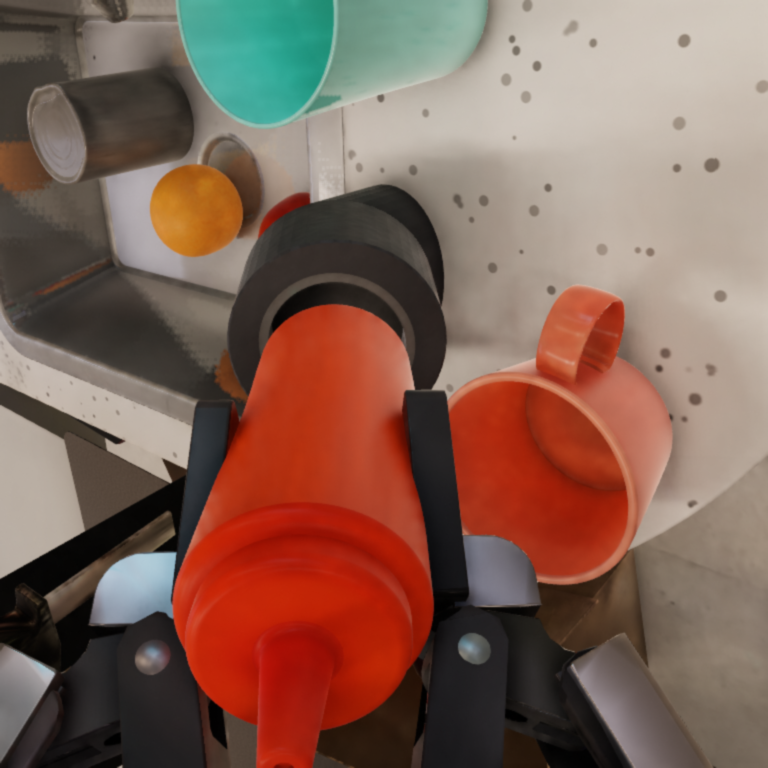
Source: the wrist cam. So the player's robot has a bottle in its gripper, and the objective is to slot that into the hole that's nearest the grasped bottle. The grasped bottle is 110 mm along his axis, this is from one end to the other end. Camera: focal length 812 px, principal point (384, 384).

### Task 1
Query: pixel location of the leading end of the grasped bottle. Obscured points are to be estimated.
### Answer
(335, 372)
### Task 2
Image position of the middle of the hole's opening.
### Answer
(337, 345)
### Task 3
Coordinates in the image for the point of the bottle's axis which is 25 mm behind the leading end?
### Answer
(338, 422)
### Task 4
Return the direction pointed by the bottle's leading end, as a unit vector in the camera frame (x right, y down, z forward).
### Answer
[-0.07, -0.42, 0.91]
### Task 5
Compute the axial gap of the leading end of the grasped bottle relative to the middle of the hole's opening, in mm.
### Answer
26
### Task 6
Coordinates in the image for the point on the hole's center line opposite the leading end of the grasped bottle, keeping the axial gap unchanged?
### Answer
(337, 394)
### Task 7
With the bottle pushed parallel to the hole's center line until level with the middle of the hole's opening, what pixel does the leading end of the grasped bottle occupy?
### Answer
(336, 325)
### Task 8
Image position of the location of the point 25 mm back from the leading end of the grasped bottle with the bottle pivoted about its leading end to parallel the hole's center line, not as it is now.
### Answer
(334, 428)
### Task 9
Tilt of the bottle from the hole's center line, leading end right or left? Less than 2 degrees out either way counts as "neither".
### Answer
neither
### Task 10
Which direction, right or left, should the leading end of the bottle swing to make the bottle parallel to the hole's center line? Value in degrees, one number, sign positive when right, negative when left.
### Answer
1
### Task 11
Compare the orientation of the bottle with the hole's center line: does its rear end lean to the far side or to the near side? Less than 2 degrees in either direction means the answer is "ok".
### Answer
Near side
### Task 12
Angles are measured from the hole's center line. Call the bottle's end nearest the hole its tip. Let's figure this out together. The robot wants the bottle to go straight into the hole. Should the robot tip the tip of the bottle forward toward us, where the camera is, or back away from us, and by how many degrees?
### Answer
Forward toward us, 4 degrees.
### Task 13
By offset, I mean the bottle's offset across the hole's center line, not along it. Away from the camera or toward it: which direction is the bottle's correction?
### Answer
Away from the camera.
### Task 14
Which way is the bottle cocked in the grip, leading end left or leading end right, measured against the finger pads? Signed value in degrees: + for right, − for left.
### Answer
-2
